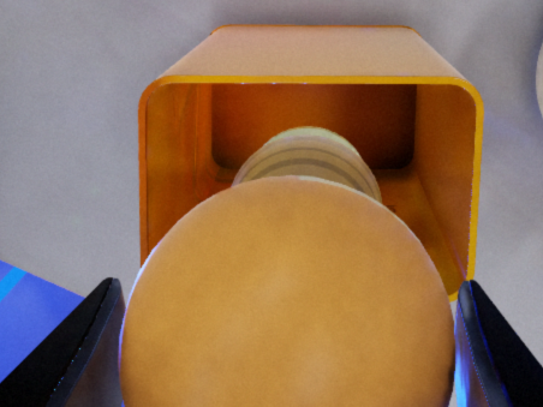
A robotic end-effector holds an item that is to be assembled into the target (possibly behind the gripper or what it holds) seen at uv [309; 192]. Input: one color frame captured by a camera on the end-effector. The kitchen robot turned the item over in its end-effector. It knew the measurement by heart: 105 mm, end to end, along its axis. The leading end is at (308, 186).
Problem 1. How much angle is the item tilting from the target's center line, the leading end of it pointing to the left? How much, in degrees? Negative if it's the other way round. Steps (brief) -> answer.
Leading end at (308, 186)
50 mm back along its center line: (299, 257)
If it were straight, that would be at (302, 275)
The difference has a component of 4.1 px to the left
At about 5.56 px/mm, that's 4.1 / 5.56 = 0.7 mm
Its rear end leans asin(0.7 / 50) = 1° that way, so its leading end points to the right
Final answer: -1
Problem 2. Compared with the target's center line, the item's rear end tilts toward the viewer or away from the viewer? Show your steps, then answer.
If it were straight, the item would be seen about 19° from end-on
It's seen about 15° from end-on
Its rear end leans 19 - 15 = 4° toward the viewer, so its leading end points away from the viewer
Final answer: toward
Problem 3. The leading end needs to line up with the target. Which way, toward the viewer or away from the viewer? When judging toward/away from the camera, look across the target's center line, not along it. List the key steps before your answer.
Leading end at (308, 186), target at (309, 192)
Gap along the axis ≈ 2.3 mm
Pushed straight in, it lands at (308, 183)
Its miss has a component of 9.5 px toward the viewer
Scale that way ≈ 3.83 px/mm
Offset = 9.5 / 3.83 = 2.5 mm
Final answer: away
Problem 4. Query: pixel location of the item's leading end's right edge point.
(368, 189)
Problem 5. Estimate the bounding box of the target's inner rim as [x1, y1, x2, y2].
[141, 81, 477, 297]
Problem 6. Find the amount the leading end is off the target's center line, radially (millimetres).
2.5
